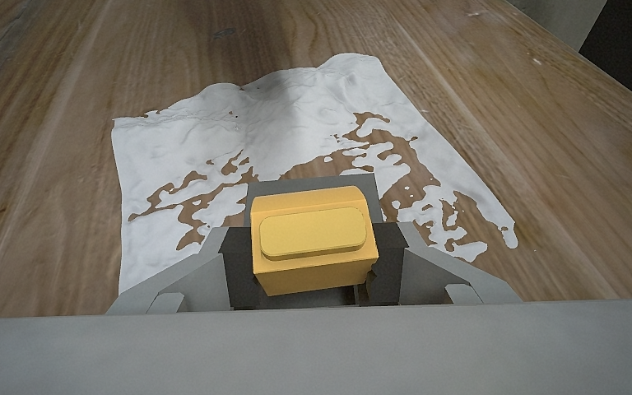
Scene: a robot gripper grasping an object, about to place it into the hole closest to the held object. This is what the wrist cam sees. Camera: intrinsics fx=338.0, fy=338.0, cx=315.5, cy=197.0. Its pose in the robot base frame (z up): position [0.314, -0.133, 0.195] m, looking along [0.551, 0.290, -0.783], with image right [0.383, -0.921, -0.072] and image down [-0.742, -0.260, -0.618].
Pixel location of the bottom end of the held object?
[310, 244]
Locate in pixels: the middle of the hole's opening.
[306, 261]
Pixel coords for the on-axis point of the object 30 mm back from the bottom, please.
[309, 206]
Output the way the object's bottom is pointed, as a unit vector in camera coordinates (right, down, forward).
[0.00, 0.46, 0.89]
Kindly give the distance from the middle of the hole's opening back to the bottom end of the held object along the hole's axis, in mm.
4.0 mm
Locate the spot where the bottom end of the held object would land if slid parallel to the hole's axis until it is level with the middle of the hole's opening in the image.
[311, 250]
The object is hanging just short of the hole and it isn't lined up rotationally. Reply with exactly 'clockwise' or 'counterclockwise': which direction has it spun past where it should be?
counterclockwise
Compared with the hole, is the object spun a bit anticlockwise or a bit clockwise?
anticlockwise
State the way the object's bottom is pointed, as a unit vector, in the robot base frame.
[0.15, 0.14, -0.98]
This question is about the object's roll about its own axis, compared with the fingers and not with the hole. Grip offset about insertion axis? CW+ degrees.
-5.9°
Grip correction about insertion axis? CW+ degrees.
+5.9°
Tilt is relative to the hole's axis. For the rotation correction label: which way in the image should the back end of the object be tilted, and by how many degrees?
Left, 2.3°
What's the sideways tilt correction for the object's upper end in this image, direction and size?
Left, 2.3°
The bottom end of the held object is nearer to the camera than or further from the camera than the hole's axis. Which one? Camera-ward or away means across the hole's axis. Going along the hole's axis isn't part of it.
further
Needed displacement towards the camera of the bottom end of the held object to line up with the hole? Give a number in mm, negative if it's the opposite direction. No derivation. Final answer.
3.9
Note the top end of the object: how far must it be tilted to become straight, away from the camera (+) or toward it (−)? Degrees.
11.8°
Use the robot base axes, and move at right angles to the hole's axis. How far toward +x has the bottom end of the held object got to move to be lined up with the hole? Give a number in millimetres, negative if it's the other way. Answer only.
-4.7
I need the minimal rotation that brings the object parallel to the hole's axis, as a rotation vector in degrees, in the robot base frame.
[-8, 9, 0]
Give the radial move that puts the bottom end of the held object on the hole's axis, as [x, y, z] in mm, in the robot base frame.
[-4.7, 0.0, 0.0]
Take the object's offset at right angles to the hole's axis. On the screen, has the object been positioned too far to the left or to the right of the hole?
It has been positioned too far to the right.
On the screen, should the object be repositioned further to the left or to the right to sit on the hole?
It should be repositioned further to the left.
